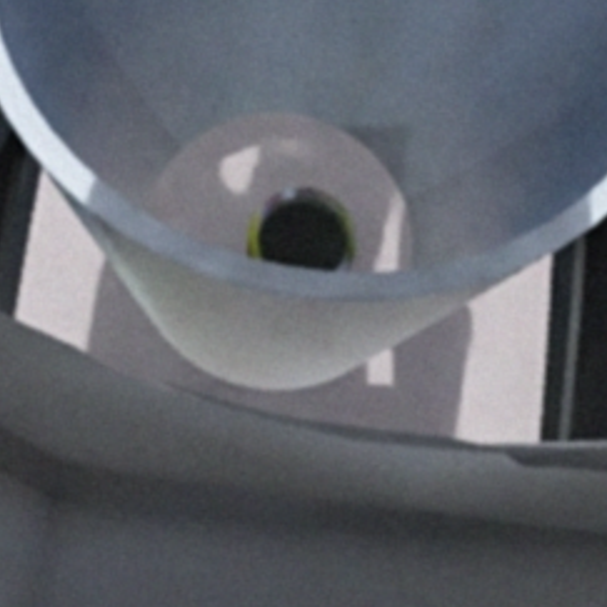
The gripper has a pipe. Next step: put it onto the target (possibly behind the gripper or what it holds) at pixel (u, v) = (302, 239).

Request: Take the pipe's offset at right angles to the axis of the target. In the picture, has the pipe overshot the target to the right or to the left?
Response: It has overshot to the left.
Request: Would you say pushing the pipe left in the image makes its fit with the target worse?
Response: Yes
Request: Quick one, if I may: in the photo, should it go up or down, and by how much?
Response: Up, 1.2 mm
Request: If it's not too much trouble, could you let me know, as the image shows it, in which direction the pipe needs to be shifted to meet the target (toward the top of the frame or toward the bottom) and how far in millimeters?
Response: Toward the top of the frame, 1.2 mm
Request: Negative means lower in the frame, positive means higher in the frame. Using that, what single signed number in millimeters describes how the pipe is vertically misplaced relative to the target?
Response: -1.2 mm
